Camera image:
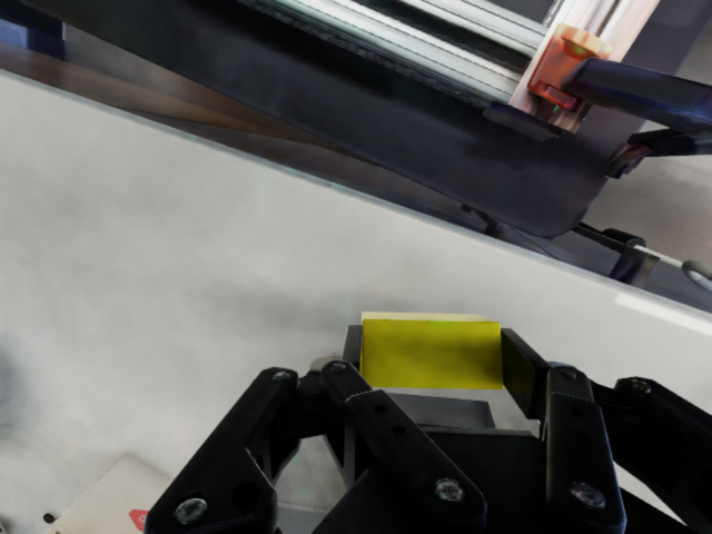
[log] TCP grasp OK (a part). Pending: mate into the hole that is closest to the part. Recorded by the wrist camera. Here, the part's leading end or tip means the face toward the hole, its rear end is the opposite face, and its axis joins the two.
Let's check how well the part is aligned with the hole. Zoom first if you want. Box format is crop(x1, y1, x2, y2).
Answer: crop(250, 260, 510, 520)
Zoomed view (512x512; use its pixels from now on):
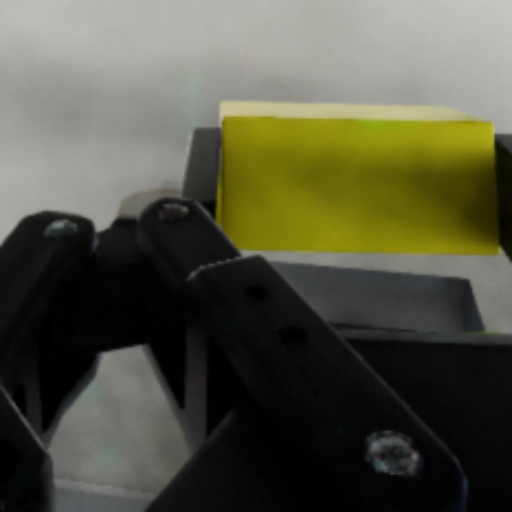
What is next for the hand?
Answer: Tilt the part's rear end 17° toward the camera, pivoting on its leading end. Roll it 9° clockwise, as seen from its rear end. Shift the part 1 mm right and 2 mm toward the camera. Then slide it straight in.
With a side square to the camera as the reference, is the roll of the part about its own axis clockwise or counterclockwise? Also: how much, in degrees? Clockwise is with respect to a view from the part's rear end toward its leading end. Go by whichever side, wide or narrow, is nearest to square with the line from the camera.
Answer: counterclockwise, 11°
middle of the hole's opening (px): (347, 307)
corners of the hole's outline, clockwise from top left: (229, 257), (470, 278), (497, 371), (209, 339)
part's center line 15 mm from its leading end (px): (348, 170)
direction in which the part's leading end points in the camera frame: [-0.02, 1.00, -0.02]
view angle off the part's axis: 73°
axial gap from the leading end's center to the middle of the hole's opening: 19 mm
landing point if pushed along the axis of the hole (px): (345, 301)
